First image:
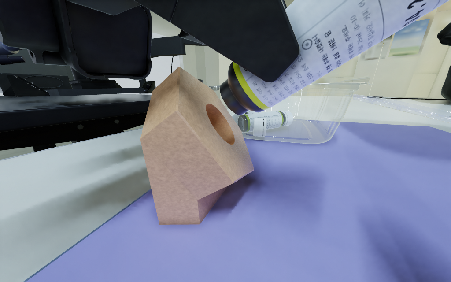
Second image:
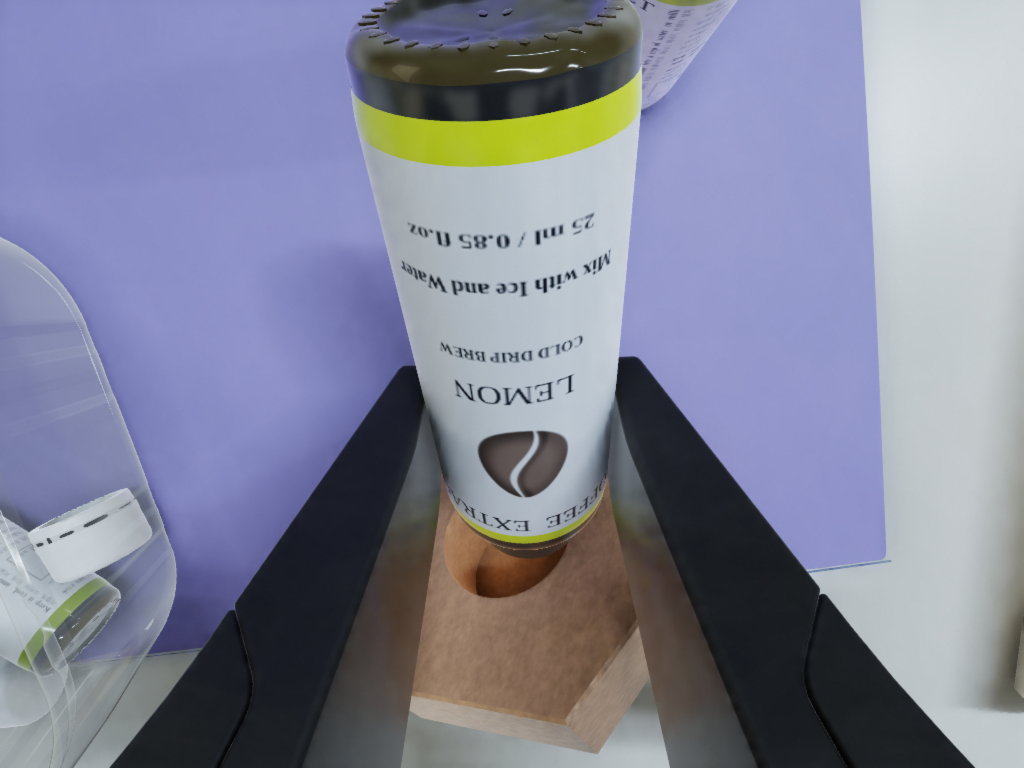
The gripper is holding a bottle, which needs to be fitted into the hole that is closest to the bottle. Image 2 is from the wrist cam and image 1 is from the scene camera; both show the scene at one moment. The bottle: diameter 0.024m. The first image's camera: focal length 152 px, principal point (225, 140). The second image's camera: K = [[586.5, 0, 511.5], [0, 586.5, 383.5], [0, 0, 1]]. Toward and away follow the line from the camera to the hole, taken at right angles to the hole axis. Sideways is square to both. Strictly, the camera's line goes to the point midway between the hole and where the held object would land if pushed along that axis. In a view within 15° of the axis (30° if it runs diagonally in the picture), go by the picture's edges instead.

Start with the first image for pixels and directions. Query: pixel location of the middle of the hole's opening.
(221, 123)
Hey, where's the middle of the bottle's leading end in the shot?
(232, 99)
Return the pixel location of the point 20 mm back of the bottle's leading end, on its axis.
(272, 69)
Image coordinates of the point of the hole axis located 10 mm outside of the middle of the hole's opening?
(236, 113)
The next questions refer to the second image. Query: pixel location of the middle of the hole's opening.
(505, 531)
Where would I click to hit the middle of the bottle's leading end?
(529, 512)
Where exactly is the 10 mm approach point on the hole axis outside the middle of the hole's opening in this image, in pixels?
(486, 503)
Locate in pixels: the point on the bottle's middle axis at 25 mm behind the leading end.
(521, 407)
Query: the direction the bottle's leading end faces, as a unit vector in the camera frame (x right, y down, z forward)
[0.06, 0.70, 0.71]
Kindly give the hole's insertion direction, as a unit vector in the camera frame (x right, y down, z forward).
[0.33, 0.65, 0.68]
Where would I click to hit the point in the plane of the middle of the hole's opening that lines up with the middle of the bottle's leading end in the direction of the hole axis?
(552, 550)
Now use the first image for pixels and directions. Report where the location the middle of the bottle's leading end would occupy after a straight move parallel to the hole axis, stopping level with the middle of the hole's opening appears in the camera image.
(209, 115)
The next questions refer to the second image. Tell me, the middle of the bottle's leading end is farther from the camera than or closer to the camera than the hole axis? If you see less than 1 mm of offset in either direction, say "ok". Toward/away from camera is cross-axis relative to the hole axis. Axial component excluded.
closer
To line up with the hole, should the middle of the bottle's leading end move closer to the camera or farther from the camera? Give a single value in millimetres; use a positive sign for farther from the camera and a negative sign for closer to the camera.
9.0
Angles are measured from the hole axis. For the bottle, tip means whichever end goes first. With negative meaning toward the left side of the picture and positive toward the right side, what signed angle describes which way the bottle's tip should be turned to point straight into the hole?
+14.1°
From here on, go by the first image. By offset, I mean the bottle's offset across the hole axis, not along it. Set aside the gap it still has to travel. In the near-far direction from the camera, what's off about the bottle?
It's too near the camera.
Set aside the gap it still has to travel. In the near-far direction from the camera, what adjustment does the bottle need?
Move it farther from the camera.
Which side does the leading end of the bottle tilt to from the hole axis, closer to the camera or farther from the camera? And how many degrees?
15.5° farther
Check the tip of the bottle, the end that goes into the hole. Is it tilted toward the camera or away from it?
Away from it
